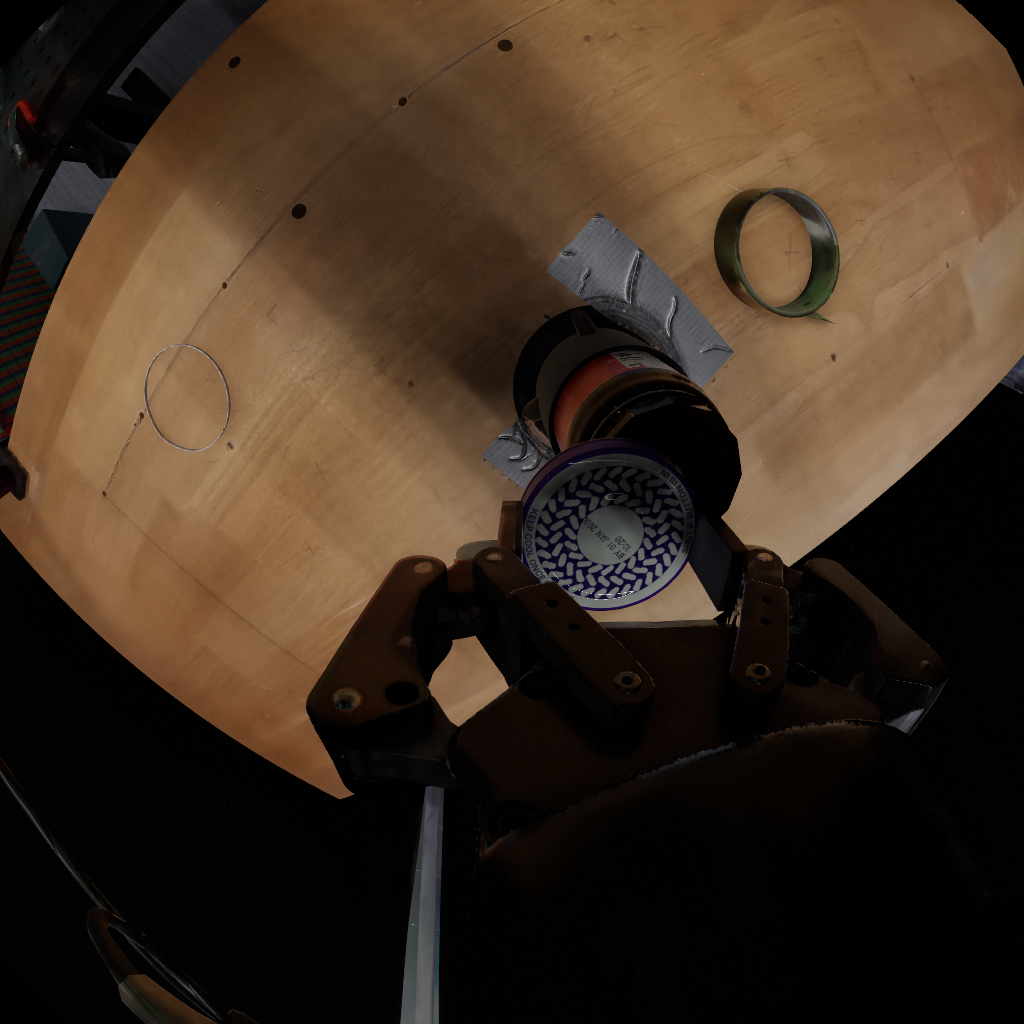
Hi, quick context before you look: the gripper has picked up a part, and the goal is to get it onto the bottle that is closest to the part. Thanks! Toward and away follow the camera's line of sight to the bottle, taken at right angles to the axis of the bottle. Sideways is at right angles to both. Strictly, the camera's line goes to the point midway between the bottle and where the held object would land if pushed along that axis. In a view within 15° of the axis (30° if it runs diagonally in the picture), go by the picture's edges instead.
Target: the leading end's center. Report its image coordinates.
[606, 525]
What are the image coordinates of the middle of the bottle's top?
[671, 481]
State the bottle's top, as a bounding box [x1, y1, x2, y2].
[593, 403, 741, 547]
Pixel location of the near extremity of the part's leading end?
[561, 451]
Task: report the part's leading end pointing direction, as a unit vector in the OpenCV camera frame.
[0.02, -0.43, 0.90]
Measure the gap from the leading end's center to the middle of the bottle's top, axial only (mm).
5.1
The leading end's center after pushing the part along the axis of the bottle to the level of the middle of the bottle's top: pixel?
[604, 518]
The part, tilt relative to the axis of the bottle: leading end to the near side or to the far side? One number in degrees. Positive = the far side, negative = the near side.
4
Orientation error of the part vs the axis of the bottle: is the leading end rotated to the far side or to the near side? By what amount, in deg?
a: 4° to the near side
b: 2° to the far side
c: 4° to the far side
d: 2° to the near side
c
